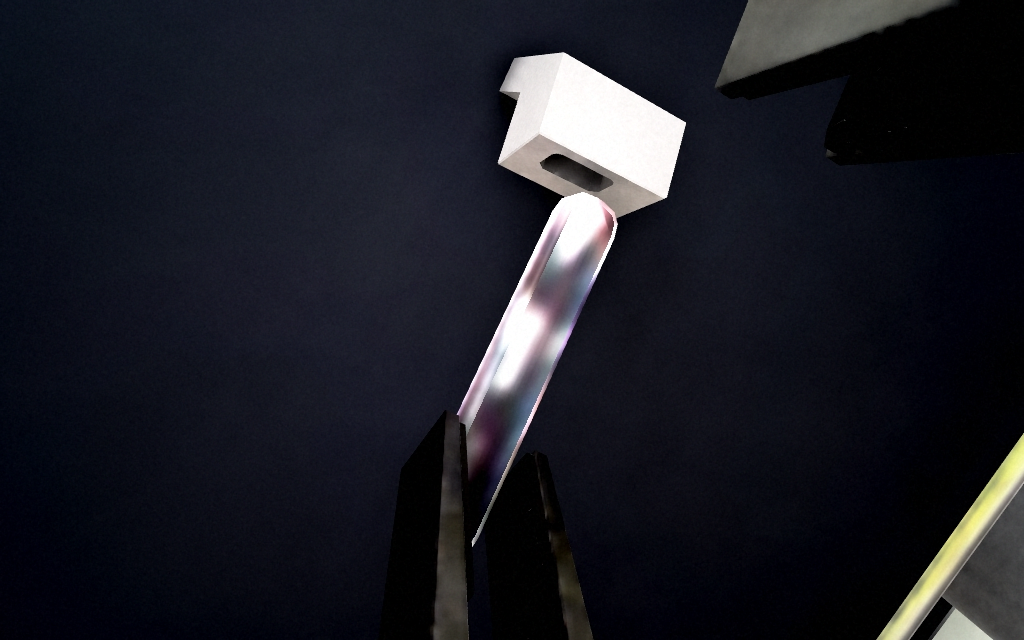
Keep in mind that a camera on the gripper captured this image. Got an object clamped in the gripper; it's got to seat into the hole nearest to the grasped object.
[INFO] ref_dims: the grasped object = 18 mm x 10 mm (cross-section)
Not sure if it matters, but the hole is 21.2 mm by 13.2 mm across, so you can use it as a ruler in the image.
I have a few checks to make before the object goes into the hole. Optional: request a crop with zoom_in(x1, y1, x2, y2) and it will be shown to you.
zoom_in(360, 20, 770, 430)
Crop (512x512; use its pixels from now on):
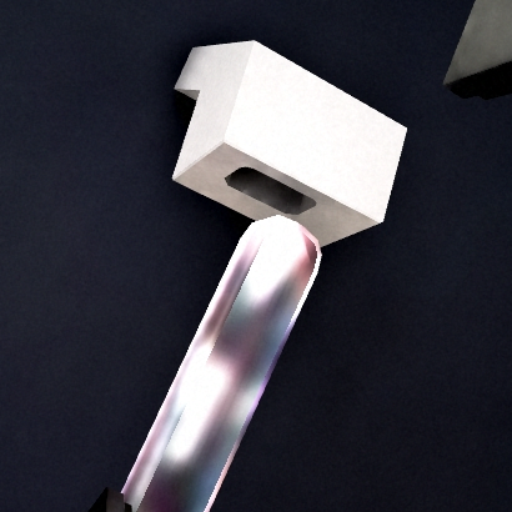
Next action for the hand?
Swing the object's rear end 9 degrees right and 4 degrees to the near side, pivoting on its leading end. Move the object 7 mm left and 7 mm to the far side. Then slide it straight in.
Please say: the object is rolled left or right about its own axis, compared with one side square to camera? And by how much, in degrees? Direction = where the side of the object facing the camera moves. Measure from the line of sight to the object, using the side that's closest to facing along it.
Right, 23 degrees
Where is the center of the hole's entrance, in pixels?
(269, 192)
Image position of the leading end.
(293, 225)
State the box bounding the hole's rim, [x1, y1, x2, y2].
[224, 167, 315, 214]
